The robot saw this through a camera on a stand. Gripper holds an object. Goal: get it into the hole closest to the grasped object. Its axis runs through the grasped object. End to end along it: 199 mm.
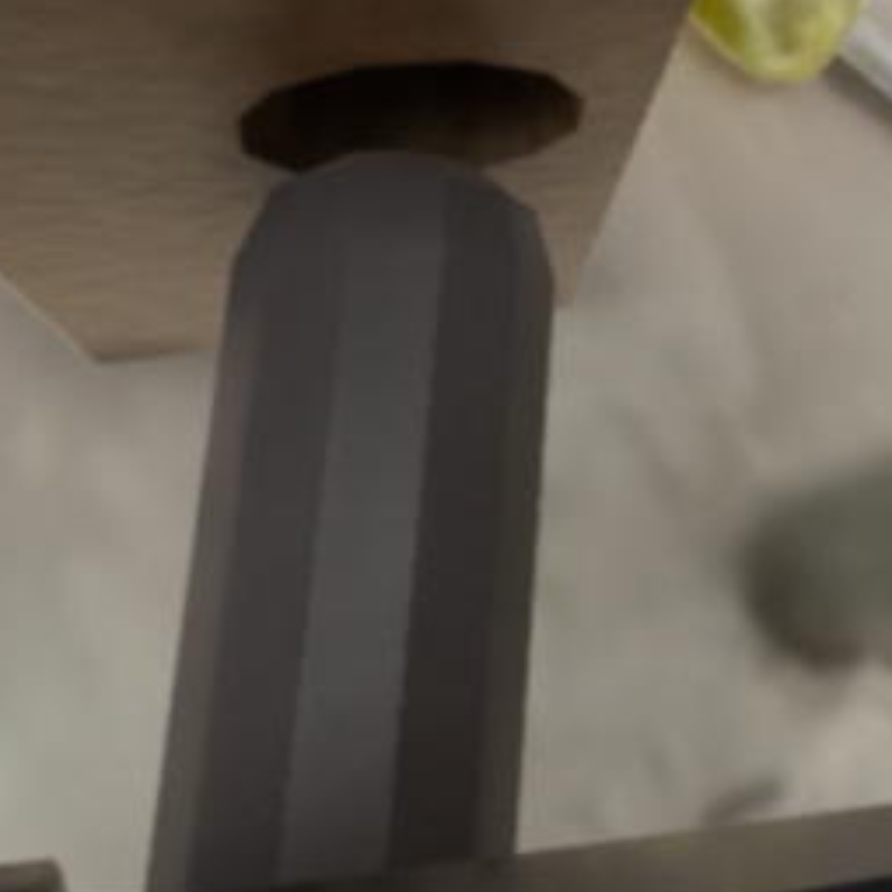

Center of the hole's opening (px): (417,126)
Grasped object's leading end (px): (408,170)
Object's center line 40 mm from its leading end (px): (364,701)
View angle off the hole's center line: 69.3°
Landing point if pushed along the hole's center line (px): (407,156)
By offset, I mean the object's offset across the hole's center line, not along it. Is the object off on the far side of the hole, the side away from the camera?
Yes
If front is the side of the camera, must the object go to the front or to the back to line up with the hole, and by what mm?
To the front, 7 mm.
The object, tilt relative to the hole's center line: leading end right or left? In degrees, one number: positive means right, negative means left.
9.5
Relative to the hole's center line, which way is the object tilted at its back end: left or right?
Left
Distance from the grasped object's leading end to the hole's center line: 7 mm
